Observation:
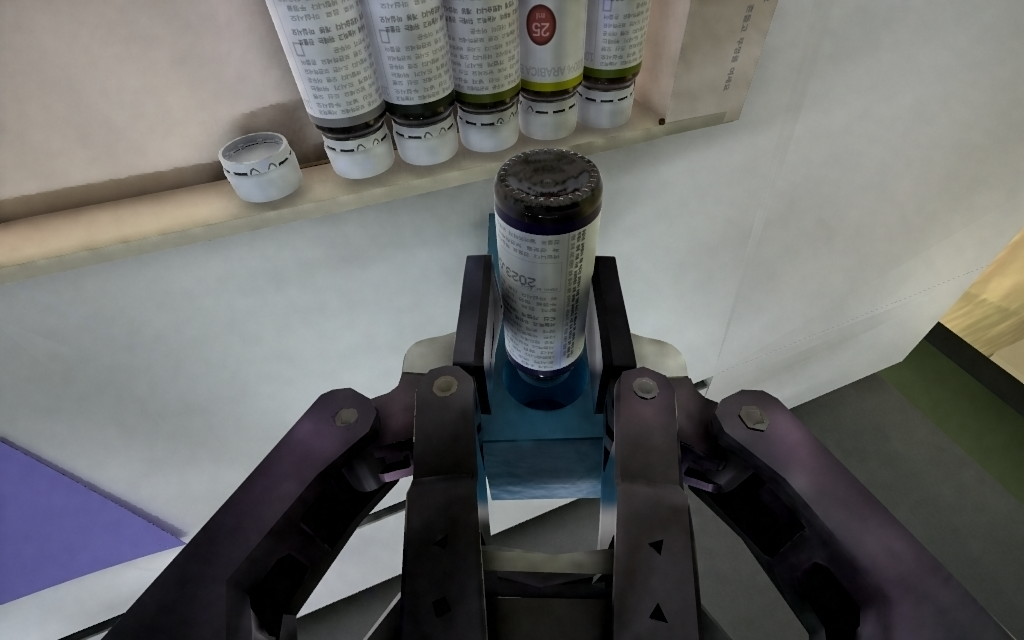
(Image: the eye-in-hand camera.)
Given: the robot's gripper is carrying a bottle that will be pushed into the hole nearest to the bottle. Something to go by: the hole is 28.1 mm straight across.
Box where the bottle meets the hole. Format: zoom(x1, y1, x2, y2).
zoom(250, 100, 630, 480)
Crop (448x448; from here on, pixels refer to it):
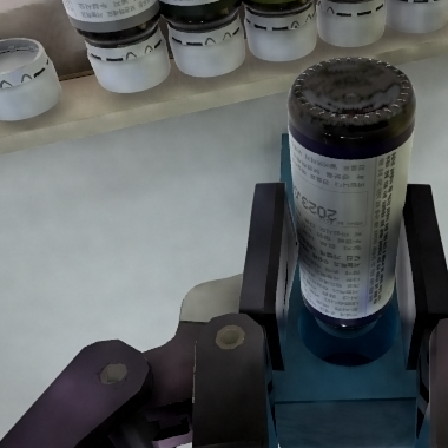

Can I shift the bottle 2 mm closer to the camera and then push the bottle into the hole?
Yes. It's already straight, so go ahead.

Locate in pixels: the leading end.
[346, 310]

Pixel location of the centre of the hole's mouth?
[347, 322]

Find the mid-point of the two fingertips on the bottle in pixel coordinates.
[347, 215]

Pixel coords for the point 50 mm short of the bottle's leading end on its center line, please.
[349, 172]

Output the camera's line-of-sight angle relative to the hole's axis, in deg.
35°

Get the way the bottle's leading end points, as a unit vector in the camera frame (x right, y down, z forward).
[0.04, 0.65, 0.76]

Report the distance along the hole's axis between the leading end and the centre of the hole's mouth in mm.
3 mm

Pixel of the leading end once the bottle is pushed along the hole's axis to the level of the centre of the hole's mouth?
[346, 316]

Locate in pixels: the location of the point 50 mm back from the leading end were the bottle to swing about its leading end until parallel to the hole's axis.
[347, 169]

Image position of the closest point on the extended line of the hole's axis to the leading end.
[348, 315]
